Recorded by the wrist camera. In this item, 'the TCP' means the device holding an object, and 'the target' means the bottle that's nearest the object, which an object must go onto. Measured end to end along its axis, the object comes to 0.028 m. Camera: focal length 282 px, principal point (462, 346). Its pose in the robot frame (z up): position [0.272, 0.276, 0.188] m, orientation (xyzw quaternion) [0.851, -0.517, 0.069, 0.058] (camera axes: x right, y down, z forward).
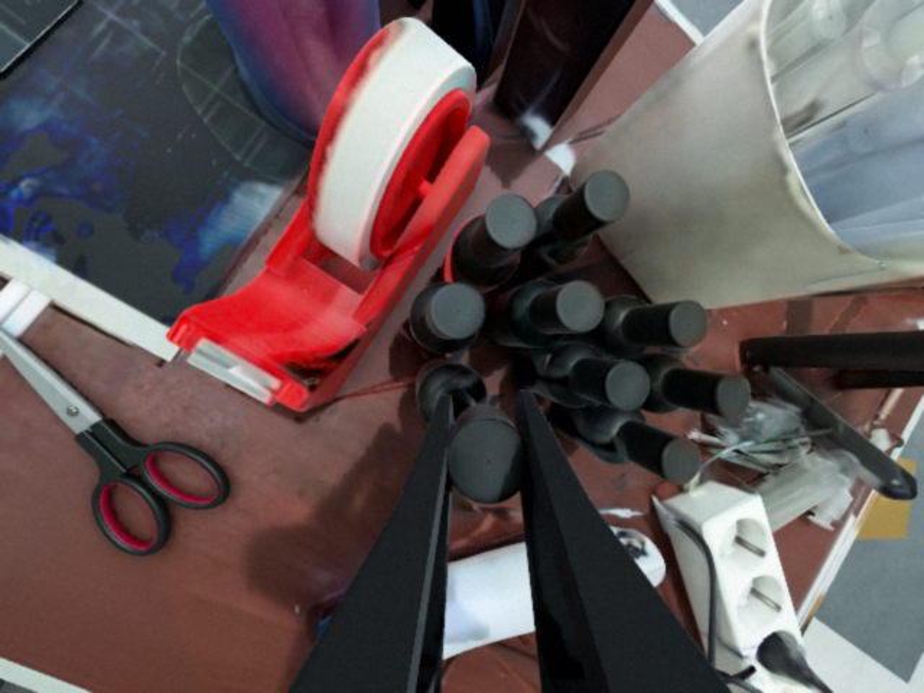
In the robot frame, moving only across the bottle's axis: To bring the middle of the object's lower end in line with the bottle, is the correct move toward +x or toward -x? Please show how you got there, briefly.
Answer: Move to the right ≈ -4.0 mm, along [0.46, -0.89, 0.00]
Move toward the bottom of the picture ≈ -3.1 mm, along [-0.89, -0.46, 0.00]
x: -4.0 × 0.46 + -3.1 × -0.89 = 0.9 mm
Answer: +x
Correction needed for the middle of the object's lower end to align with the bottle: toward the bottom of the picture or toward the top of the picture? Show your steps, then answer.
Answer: Leading end at (483, 433), bottle at (465, 416)
Gap along the axis ≈ 11.3 mm
Pushed straight on, it lands at (475, 424)
Its miss has a component of 8.0 px toward the bottom of the picture
Scale that way ≈ 2.59 px/mm
Offset = 8.0 / 2.59 = 3.1 mm
Answer: Up
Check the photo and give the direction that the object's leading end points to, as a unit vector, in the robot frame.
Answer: [0.01, -0.22, -0.97]
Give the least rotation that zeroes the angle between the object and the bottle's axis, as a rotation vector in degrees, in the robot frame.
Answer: [13, 1, 0]
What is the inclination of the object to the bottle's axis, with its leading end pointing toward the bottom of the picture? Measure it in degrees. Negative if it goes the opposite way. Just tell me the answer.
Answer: +5
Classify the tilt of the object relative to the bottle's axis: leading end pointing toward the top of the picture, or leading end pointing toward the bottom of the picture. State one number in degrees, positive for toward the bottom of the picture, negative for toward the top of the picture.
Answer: +5
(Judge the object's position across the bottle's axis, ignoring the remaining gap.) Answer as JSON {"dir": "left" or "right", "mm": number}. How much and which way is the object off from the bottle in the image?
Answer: {"dir": "right", "mm": 4.0}
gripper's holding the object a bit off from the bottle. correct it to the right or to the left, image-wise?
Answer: to the left
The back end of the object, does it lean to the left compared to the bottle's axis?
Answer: Yes
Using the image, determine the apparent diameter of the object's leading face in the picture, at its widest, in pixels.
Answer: 61
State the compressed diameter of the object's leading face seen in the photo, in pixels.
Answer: 60
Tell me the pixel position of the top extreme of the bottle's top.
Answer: (465, 404)
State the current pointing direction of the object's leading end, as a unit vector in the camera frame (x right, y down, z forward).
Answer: [0.03, 0.06, 1.00]
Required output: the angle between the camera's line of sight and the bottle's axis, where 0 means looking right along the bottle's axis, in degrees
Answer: 19
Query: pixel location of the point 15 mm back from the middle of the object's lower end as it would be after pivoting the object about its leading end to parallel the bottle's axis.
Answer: (495, 450)
